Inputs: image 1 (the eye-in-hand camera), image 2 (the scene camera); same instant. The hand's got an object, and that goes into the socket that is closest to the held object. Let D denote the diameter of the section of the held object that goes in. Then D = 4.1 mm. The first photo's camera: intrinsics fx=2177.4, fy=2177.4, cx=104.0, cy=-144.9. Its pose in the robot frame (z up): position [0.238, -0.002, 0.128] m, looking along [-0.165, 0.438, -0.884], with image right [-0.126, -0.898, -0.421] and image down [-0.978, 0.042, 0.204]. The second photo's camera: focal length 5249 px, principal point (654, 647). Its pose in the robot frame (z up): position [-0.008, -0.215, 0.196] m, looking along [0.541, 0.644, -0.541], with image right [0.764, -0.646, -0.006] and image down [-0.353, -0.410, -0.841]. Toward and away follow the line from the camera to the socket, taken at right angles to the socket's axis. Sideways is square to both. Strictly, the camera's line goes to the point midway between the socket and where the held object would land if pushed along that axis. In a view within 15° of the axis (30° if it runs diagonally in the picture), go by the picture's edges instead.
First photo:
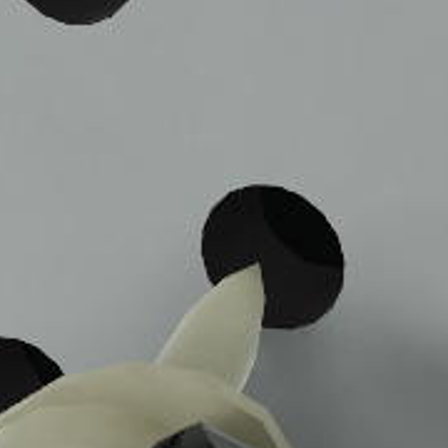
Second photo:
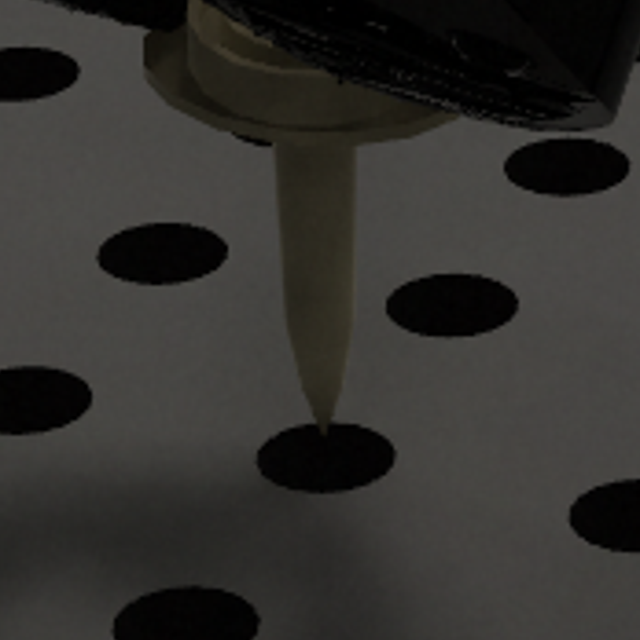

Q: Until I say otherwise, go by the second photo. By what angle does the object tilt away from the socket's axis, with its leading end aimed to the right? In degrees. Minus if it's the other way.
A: -1
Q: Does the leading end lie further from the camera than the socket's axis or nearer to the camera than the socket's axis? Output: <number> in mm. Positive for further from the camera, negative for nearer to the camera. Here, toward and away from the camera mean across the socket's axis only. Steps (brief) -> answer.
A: The second photo: leading end at (323, 438), socket at (325, 457)
The first photo: leading end at (259, 262), socket at (271, 257)
Let g be the gap along the axis, d the offset away from the second photo's camera, and s the offset to the right in the second photo
s ≈ -0.1 mm
In the second photo it looks 1.4 mm out along the axis: 0.86 g + 0.51 d = 1.4
In the first photo it looks -0.4 mm across the axis (right is positive): -0.98 d - 0.19 s = -0.4
Solving: g = 1.4 mm, d = 0.4 mm
Answer: 0.4
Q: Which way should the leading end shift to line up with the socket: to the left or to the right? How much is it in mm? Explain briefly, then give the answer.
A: Leading end at (323, 438), socket at (325, 457)
Gap along the axis ≈ 1.4 mm
Pushed straight in, it lands at (324, 454)
Its miss has a component of 1.0 px to the left
Scale that way ≈ 13.71 px/mm
Offset = 1.0 / 13.71 = 0.1 mm
Answer: right, 0.1 mm
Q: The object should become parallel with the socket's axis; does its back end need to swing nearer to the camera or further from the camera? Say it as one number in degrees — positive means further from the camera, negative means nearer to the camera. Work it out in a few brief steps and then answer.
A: If it were straight, the object would be seen about 60° from end-on
It's seen about 51° from end-on
Its back end leans 60 - 51 = 9° nearer to the camera, so its leading end points further from the camera
Answer: 9
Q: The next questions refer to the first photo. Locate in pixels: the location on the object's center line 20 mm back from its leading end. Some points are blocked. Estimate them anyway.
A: (178, 414)
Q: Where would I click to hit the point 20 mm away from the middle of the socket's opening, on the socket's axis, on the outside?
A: (151, 382)
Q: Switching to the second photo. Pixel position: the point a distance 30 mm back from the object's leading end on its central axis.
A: (313, 101)
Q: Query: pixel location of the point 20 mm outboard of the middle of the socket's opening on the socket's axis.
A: (314, 216)
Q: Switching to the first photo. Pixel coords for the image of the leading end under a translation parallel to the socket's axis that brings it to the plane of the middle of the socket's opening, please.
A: (266, 254)
